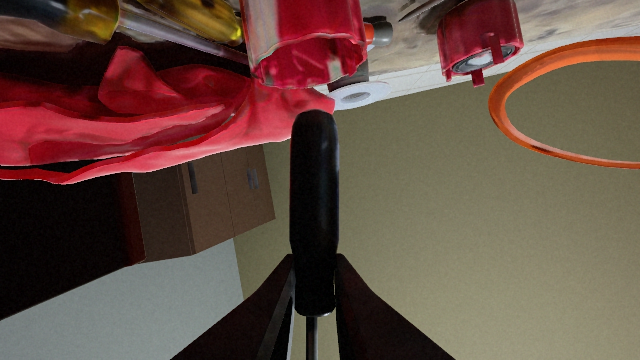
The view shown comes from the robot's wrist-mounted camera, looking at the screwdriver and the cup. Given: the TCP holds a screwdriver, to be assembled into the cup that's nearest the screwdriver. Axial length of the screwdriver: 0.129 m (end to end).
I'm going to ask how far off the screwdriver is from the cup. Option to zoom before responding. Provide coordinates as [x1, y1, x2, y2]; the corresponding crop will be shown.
[180, 0, 480, 300]
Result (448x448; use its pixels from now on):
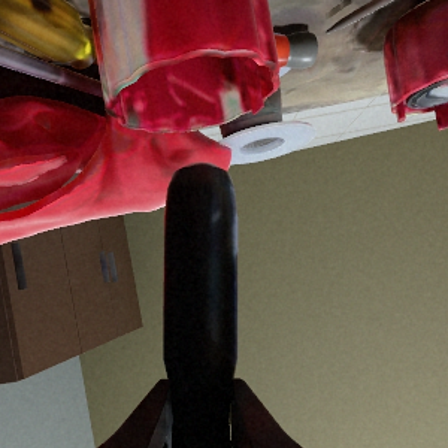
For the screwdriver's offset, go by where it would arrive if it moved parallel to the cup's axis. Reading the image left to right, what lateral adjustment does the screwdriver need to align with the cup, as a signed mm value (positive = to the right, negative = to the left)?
+1.8 mm
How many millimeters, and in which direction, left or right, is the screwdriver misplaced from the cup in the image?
1.8 mm, left
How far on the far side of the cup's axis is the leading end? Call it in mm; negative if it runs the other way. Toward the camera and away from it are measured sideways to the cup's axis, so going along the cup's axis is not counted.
-0.4
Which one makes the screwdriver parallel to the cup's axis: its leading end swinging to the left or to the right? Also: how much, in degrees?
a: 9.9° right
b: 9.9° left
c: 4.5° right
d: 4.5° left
b
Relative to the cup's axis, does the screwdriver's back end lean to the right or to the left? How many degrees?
Left, 9.9°
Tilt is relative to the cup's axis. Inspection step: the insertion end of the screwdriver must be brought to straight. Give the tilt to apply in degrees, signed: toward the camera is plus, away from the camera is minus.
5.9°
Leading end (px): [201, 168]
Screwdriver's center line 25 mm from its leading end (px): [201, 254]
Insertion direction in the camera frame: [-0.18, -0.98, 0.03]
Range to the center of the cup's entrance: 13.1 cm
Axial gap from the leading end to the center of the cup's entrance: 20.0 mm
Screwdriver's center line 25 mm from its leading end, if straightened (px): [216, 253]
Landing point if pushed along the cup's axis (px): [188, 100]
